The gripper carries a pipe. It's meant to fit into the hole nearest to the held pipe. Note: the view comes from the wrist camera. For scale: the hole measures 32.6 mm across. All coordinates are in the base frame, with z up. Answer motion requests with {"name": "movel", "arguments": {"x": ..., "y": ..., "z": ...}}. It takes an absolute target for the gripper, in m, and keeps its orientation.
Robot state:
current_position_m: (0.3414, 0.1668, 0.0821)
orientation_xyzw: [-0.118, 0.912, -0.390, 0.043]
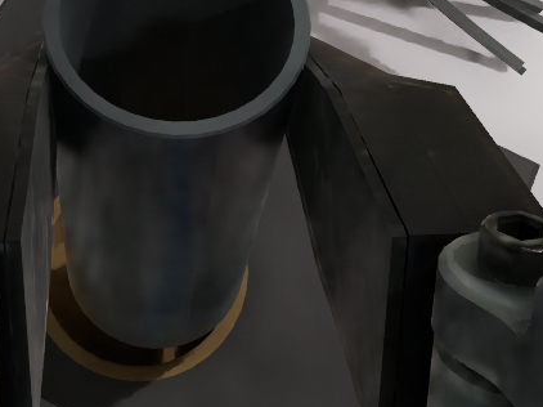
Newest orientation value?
[-0.118, 0.912, -0.390, 0.043]
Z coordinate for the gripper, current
0.0821
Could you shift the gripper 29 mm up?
{"name": "movel", "arguments": {"x": 0.3414, "y": 0.1668, "z": 0.1111}}
